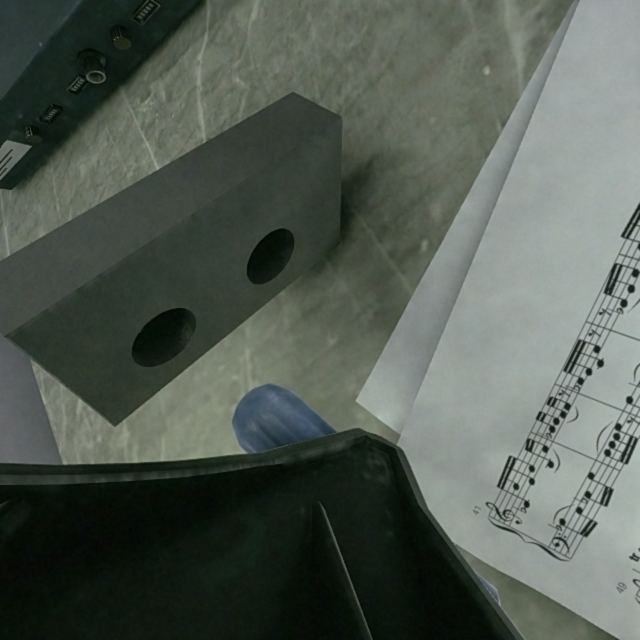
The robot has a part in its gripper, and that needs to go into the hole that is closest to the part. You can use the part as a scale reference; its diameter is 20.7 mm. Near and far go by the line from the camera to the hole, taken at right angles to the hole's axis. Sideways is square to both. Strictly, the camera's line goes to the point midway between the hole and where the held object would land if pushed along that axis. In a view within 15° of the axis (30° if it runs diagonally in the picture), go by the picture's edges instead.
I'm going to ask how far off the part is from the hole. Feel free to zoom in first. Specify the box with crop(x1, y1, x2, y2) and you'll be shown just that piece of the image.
crop(50, 250, 310, 510)
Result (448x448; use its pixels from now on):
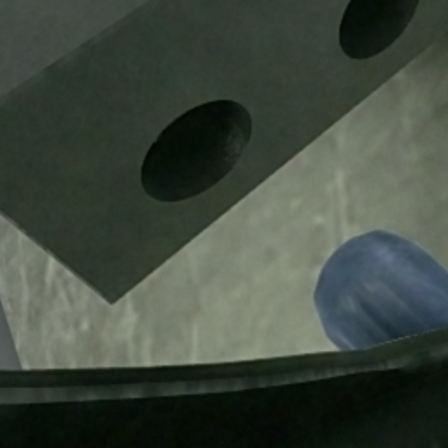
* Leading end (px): (342, 260)
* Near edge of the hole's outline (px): (169, 123)
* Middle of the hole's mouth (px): (199, 151)
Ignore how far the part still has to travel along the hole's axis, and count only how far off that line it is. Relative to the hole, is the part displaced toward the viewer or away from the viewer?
Away from the viewer
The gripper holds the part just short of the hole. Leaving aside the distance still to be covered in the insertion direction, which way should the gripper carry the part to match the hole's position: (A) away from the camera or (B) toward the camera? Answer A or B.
B
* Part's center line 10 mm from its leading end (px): (384, 299)
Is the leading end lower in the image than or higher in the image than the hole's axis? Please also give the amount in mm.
4 mm higher
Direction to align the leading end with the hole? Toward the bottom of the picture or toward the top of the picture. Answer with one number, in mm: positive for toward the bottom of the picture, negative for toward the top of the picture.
+4
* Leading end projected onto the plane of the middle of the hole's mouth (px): (221, 142)
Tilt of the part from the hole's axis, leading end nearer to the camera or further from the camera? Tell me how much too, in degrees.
1° nearer
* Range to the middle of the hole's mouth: 14.3 cm
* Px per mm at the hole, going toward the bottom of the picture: 5.8
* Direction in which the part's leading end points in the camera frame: [-0.73, -0.57, 0.38]
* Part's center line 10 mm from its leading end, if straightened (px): (383, 299)
